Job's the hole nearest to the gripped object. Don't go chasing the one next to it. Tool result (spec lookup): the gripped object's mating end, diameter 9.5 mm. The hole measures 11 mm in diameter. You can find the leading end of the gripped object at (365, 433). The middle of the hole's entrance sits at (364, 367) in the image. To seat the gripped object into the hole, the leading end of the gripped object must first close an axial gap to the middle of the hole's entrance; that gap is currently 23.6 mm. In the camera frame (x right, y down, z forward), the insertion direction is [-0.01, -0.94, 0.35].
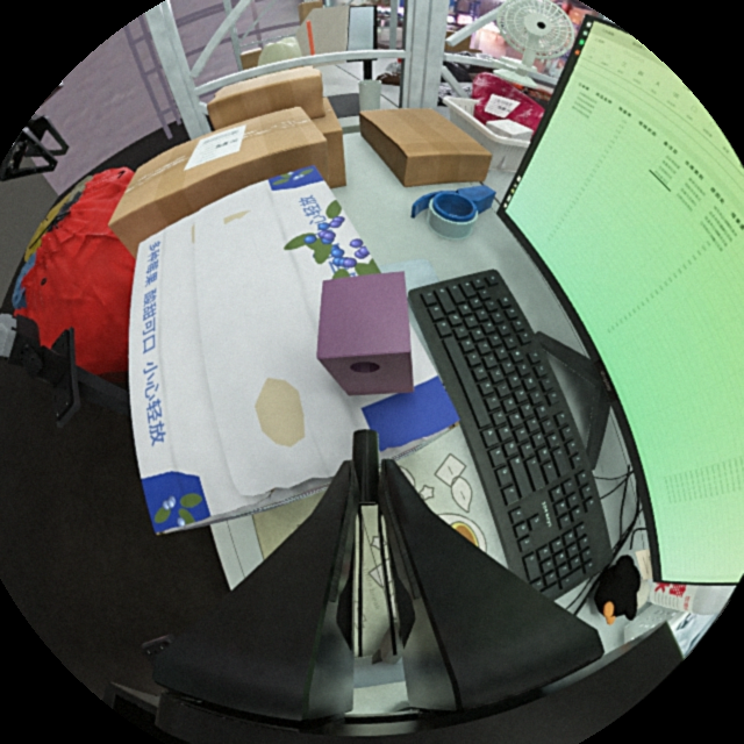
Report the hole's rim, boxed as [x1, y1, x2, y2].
[349, 361, 380, 372]
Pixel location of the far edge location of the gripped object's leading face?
(365, 437)
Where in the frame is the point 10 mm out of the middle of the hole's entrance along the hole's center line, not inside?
(365, 393)
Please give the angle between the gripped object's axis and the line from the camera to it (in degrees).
69.6
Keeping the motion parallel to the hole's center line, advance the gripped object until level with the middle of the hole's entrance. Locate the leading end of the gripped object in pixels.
(365, 371)
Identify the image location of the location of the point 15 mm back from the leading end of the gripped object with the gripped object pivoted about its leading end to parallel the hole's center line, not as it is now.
(365, 475)
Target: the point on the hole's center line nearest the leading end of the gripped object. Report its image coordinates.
(365, 431)
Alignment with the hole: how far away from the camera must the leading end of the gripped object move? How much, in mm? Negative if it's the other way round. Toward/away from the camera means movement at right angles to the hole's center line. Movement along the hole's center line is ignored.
-4
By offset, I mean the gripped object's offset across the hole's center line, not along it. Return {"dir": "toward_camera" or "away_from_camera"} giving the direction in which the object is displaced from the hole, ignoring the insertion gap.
{"dir": "away_from_camera"}
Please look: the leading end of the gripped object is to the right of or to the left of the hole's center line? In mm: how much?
0 mm
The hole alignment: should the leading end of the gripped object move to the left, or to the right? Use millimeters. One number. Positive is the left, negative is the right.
0
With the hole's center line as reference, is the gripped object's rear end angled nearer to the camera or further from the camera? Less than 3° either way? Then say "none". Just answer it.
Nearer
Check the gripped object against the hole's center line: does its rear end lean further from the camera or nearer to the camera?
Nearer
